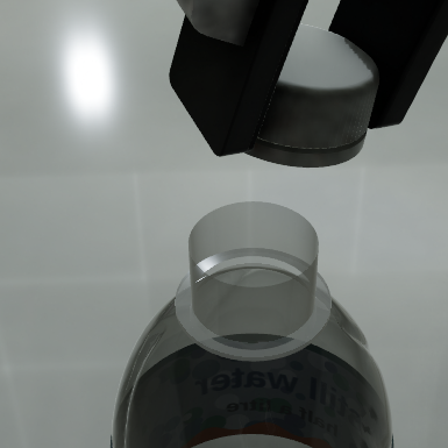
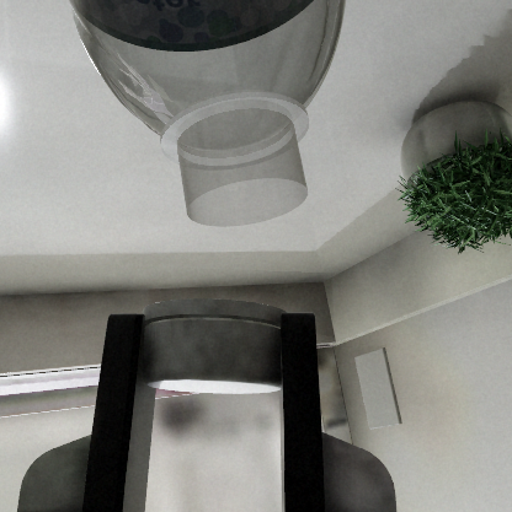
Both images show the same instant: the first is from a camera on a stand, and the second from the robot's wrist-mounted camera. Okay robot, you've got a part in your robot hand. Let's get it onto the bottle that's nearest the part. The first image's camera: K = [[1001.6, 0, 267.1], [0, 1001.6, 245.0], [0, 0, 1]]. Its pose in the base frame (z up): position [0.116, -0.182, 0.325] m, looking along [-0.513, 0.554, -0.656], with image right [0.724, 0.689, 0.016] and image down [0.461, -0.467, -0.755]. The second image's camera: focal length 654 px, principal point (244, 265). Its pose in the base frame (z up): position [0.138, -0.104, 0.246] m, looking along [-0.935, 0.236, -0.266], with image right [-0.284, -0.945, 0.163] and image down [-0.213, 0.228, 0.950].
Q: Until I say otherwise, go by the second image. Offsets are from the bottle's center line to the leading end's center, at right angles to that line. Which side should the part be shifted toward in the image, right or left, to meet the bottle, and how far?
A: Right, 10 mm

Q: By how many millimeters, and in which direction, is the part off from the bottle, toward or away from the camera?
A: 5 mm away from the camera

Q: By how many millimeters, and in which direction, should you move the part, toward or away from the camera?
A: 5 mm toward the camera

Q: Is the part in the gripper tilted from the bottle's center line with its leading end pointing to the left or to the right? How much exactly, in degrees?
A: 11° right

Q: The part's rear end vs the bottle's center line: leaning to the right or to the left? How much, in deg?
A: 11° left

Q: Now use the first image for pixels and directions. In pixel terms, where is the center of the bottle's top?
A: (253, 297)

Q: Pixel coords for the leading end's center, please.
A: (285, 124)

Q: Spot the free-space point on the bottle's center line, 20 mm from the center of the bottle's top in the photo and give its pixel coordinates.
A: (253, 222)

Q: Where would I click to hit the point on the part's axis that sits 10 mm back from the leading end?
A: (295, 77)

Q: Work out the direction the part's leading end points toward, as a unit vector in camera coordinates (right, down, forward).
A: [-0.18, 0.80, 0.57]

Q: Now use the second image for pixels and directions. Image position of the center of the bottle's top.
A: (235, 139)

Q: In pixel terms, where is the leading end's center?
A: (216, 314)

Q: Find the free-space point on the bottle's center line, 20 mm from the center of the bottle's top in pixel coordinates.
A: (251, 227)

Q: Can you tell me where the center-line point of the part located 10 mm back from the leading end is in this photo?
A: (214, 363)

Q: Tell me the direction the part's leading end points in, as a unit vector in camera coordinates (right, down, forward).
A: [0.03, -0.96, 0.27]

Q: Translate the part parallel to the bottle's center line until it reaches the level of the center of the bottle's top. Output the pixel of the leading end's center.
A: (192, 158)

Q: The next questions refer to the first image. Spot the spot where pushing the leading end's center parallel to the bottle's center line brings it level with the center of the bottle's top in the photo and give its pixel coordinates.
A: (280, 265)

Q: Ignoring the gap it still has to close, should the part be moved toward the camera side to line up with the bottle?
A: Yes

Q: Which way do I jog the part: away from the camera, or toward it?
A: toward
